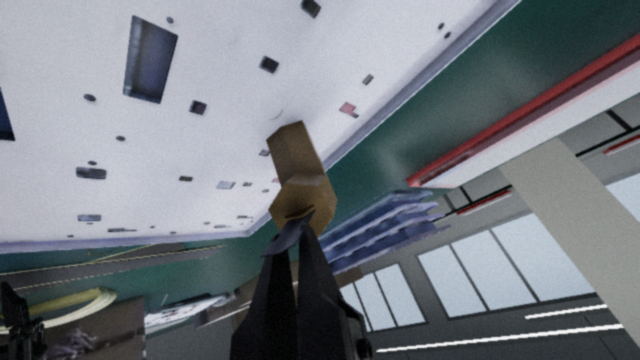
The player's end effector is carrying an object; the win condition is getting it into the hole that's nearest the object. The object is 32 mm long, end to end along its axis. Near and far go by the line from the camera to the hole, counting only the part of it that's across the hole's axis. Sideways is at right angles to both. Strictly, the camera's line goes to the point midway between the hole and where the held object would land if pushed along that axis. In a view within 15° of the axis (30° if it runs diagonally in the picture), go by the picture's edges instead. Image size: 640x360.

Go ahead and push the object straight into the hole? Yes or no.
No. Tilt the object's tail end 5° nearer to the camera, pivoting on its leading end. Shift the object 2 mm to the left. Then push it straight in.

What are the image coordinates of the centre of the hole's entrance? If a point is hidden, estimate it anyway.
[300, 213]

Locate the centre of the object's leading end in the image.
[302, 216]

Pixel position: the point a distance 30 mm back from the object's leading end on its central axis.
[279, 250]

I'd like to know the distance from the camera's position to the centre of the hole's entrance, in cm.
11.3 cm

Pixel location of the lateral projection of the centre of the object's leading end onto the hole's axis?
[299, 214]

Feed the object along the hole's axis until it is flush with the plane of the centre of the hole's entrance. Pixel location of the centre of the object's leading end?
[303, 214]
